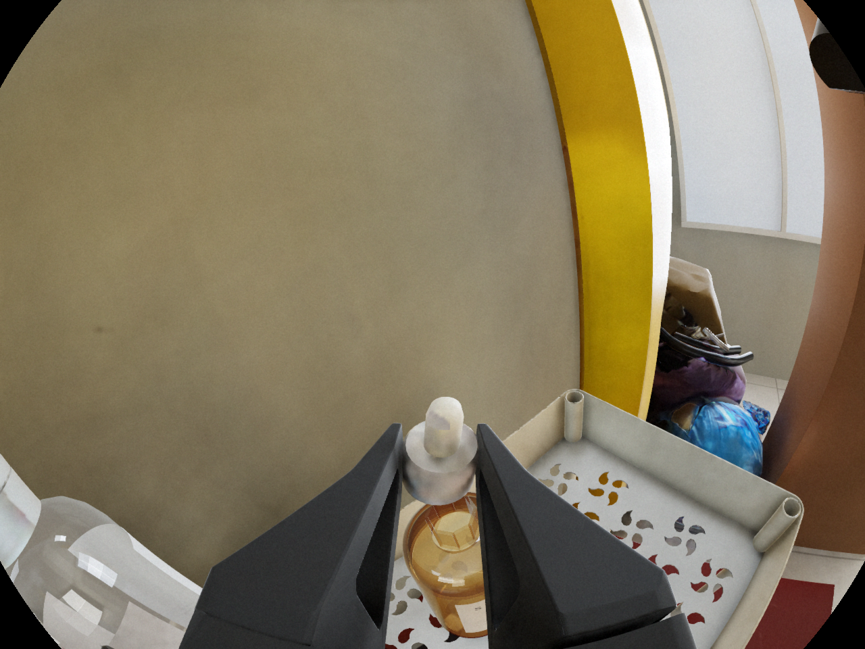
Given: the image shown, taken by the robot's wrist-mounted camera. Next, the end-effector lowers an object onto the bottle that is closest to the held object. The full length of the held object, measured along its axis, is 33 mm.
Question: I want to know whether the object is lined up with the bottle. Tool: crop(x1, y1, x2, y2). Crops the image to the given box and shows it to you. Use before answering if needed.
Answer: crop(300, 370, 540, 610)
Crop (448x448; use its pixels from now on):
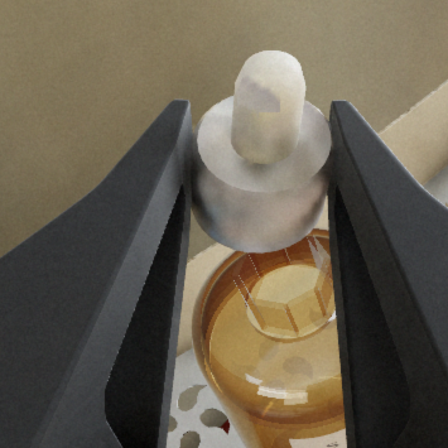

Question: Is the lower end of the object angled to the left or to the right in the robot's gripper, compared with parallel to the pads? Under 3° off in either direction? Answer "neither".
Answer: neither

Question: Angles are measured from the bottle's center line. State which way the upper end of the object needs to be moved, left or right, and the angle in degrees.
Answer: Left, 10 degrees

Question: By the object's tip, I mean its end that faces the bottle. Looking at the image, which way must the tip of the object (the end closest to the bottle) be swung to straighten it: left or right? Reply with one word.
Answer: right

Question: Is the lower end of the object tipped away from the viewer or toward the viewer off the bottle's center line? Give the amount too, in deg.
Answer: away, 8°

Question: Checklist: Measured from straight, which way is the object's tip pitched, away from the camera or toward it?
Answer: The tip is pitched 8° away from the camera.

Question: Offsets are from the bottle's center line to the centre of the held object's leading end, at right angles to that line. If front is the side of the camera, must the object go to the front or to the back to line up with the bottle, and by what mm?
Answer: To the front, 4.0 mm.

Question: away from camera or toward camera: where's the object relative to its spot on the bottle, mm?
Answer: away from camera, 4.0 mm
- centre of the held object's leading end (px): [257, 195]
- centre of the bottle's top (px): [281, 267]
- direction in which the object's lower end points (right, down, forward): [0.01, 0.86, 0.52]
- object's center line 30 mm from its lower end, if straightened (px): [215, 75]
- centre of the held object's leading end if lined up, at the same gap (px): [260, 212]
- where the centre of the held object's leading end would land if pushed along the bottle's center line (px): [278, 251]
